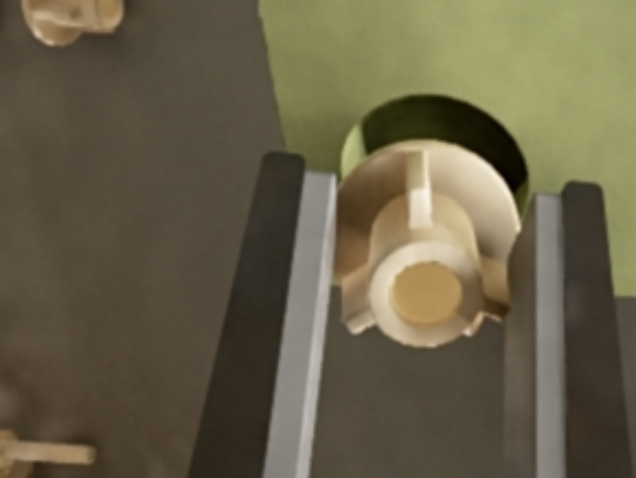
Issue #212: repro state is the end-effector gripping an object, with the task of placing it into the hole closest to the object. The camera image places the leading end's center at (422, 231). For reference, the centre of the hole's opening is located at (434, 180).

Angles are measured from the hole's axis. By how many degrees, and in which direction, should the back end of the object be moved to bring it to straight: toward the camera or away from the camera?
15°, away from the camera
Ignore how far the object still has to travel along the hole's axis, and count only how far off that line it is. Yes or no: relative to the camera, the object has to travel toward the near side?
Yes
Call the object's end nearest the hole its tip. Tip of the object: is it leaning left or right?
Left.
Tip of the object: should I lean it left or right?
Right.
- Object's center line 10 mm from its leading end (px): (423, 263)
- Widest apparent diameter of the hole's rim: 191 px
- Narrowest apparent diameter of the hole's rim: 160 px
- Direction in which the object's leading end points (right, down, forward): [-0.10, -0.35, 0.93]
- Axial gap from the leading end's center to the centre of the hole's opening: 8.7 mm
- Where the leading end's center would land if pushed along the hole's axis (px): (434, 195)
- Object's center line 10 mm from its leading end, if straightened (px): (406, 279)
